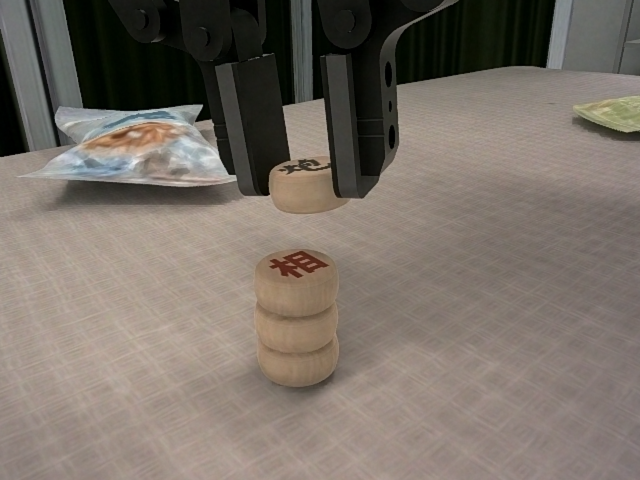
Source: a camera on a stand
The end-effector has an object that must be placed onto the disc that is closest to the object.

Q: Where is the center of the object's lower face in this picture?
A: (313, 201)
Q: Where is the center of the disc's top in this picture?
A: (295, 264)
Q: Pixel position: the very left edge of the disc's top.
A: (254, 265)
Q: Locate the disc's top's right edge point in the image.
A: (336, 263)
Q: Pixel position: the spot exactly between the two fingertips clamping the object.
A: (309, 164)
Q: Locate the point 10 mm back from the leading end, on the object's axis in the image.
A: (309, 168)
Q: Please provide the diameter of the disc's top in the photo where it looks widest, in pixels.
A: 82
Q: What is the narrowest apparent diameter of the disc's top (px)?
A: 37
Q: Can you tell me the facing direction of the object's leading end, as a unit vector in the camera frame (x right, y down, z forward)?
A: [0.11, 0.92, 0.39]
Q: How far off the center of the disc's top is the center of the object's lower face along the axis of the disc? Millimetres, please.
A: 14.5 mm
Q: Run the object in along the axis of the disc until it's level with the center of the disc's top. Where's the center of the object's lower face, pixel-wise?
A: (314, 246)
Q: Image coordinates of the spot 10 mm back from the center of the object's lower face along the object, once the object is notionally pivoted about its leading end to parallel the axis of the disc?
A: (312, 168)
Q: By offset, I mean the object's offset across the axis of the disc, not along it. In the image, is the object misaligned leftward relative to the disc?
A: No
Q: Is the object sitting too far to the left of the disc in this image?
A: No
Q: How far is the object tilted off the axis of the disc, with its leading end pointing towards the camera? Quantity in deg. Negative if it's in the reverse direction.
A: 2
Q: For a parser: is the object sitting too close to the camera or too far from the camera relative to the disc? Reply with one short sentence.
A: It is too far from the camera.
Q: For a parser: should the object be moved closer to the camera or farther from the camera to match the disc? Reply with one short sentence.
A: It should be moved closer to the camera.
